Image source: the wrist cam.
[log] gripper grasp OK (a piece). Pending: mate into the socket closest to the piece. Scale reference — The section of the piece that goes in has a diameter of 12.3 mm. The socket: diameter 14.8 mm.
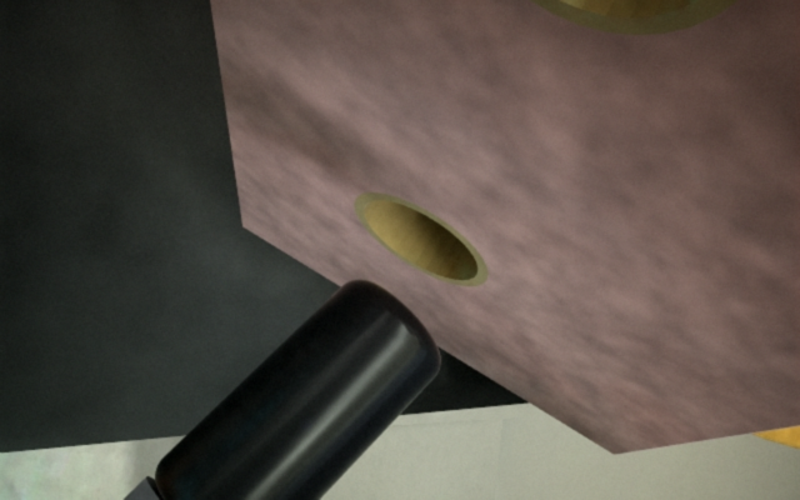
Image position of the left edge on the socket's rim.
[364, 207]
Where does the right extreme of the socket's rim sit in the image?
[475, 276]
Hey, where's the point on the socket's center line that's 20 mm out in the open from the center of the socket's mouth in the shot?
[325, 393]
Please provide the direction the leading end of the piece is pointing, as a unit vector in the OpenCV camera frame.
[0.68, -0.66, 0.30]
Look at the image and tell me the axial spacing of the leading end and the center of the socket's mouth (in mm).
11.5
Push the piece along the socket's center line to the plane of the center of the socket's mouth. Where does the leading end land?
[458, 224]
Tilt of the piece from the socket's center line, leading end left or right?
right
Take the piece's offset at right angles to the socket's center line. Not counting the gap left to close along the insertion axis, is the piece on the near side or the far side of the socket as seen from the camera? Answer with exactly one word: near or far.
near
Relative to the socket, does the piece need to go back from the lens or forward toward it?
Back from the lens, 9.9 mm.
